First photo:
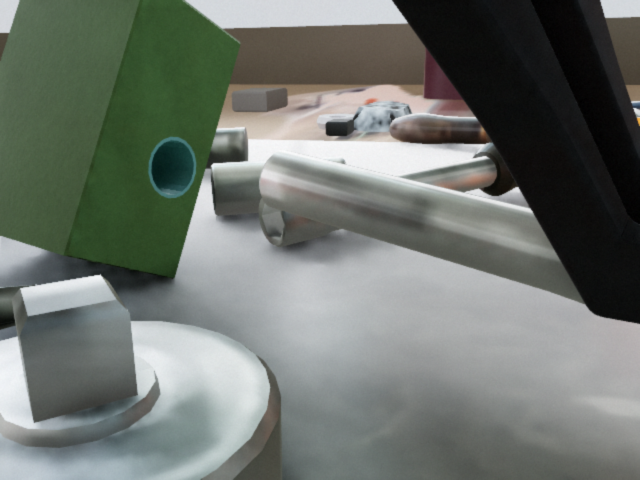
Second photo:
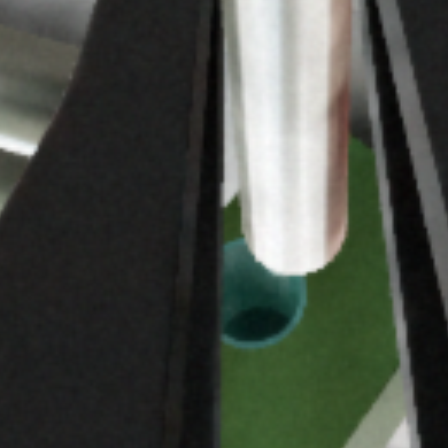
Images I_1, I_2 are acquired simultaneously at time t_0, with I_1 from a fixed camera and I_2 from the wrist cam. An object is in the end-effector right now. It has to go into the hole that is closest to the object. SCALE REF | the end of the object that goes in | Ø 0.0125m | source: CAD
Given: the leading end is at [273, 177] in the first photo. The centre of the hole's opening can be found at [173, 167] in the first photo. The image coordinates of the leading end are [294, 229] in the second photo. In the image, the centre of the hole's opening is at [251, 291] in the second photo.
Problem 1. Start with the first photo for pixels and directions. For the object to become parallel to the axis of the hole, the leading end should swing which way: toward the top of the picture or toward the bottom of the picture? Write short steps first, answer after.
Leading end at [273, 177]
50 mm back along its center line: [499, 238]
If it were straight, that would be at [501, 209]
The difference has a component of 29.3 px toward the bottom of the picture
At about 5.88 px/mm, that's 29.3 / 5.88 = 5.0 mm
Its tail end leans asin(5.0 / 50) = 6° that way, so its leading end points toward the top of the picture
=> Down
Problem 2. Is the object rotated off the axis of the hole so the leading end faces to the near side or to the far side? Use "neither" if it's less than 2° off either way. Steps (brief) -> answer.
Leading end at [273, 177]
50 mm back along its center line: [499, 238]
If it were straight, that would be at [501, 209]
The difference has a component of 4.4 px to the far side
At about 1.85 px/mm, that's 4.4 / 1.85 = 2.4 mm
Its tail end leans asin(2.4 / 50) = 3° that way, so its leading end points to the near side
=> Near side
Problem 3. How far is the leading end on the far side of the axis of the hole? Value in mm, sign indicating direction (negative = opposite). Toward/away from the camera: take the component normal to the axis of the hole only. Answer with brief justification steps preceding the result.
The first photo: leading end at [273, 177], hole at [173, 167]
The second photo: leading end at [294, 229], hole at [251, 291]
Let g be the gap along the axis, d the offset away from the first photo's camera, and s the offset downward in the first photo
s ≈ -1.1 mm
In the first photo it looks 21.0 mm out along the axis: 0.66 g + 0.75 d = 21.0
In the second photo it looks 6.2 mm across the axis (right is positive): -0.82 d + 0.57 s = 6.2
Solving: g = 41.3 mm, d = -8.3 mm
=> -8.3
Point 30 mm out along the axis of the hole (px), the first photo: [258, 180]
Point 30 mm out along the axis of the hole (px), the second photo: [242, 223]
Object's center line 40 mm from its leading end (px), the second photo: [289, 54]
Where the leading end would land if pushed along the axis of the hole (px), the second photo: [299, 323]
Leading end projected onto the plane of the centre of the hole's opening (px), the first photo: [148, 160]
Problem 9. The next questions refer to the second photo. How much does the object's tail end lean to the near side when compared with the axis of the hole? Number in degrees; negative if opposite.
-6
